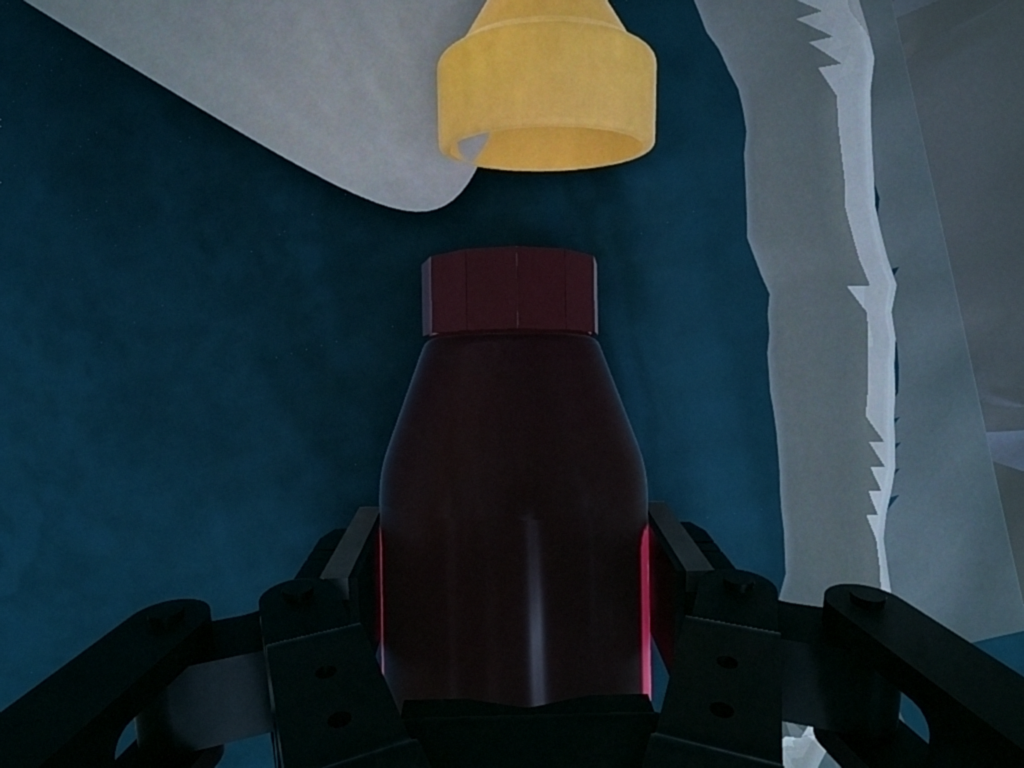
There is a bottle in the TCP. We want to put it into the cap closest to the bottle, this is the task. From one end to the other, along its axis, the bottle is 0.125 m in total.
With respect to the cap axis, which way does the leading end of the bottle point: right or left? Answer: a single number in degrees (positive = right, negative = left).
-1
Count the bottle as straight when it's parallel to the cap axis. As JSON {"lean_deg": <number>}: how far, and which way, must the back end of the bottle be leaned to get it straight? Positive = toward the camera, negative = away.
{"lean_deg": -7}
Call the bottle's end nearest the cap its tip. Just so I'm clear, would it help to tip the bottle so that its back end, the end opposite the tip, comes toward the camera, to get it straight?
No
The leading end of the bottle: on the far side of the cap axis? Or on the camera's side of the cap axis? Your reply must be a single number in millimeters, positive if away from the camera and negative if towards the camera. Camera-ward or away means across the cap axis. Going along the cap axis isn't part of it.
4.0
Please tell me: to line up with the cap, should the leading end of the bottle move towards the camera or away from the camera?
towards
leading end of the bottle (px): (509, 264)
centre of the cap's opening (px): (545, 151)
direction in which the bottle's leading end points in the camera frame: [-0.02, -1.00, 0.00]
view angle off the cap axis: 78°
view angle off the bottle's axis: 80°
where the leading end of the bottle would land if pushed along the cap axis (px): (509, 156)
